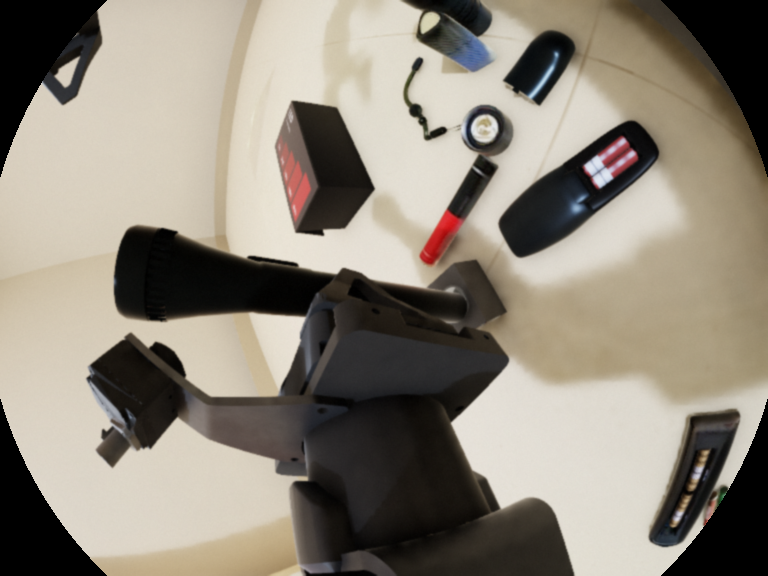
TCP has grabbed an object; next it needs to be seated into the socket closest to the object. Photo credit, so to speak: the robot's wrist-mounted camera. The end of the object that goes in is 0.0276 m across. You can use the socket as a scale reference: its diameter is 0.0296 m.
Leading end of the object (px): x=455, y=307
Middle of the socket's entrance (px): x=454, y=302
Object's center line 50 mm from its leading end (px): x=417, y=304
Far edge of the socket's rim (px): x=443, y=306
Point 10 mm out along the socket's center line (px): x=447, y=305
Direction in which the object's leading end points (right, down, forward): [0.78, 0.11, 0.62]
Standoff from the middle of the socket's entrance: 3.9 mm
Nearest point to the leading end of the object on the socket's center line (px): x=451, y=303
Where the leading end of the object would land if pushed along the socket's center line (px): x=457, y=307
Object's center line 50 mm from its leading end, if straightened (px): x=416, y=320
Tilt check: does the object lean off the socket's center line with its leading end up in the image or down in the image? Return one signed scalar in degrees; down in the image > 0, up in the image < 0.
14
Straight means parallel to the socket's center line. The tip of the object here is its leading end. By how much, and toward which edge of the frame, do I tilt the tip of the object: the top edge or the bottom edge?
14° toward the top edge
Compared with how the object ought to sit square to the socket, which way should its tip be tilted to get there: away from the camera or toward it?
Toward it
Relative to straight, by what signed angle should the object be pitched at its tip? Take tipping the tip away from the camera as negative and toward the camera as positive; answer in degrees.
+6°
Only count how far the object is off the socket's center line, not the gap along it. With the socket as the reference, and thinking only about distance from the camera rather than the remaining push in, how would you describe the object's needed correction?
Further from the camera
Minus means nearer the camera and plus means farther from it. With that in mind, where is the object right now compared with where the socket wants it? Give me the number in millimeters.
-2.7 mm
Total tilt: 15 deg
